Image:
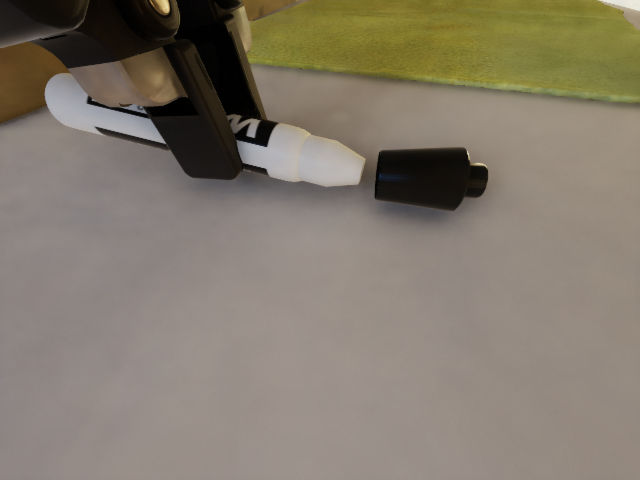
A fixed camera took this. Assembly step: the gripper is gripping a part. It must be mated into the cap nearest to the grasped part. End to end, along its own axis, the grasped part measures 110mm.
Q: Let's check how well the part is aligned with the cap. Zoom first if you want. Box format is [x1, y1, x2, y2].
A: [180, 30, 410, 260]
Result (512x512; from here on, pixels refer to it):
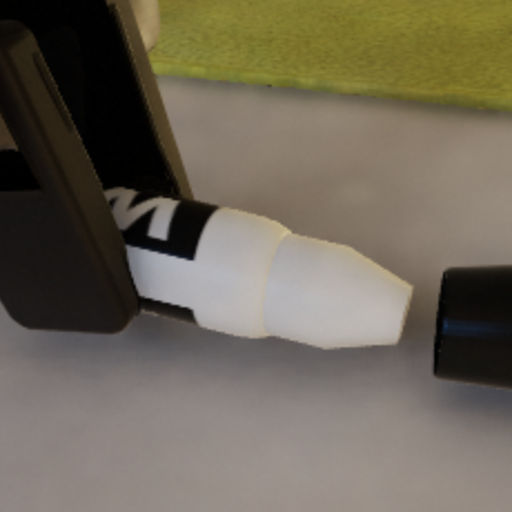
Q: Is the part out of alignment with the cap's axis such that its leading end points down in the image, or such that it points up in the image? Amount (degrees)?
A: Down, 10°
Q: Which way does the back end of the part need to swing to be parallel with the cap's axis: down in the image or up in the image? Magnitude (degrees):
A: Down, 10°
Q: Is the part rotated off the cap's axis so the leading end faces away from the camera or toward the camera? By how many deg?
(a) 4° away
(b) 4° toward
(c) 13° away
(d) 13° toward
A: b
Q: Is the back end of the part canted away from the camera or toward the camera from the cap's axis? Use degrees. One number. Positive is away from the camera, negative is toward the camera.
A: 4
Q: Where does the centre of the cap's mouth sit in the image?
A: (441, 324)
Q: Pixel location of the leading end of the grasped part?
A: (405, 315)
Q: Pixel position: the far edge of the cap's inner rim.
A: (438, 323)
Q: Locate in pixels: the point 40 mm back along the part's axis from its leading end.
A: (145, 251)
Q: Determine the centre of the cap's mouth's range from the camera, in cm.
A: 9.0 cm
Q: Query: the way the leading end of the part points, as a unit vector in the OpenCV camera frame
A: [0.95, 0.27, -0.14]
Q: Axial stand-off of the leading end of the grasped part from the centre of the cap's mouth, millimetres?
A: 5.1 mm
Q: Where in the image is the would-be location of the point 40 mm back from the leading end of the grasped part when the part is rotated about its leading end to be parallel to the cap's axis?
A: (133, 300)
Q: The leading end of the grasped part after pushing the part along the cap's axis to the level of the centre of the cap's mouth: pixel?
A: (442, 317)
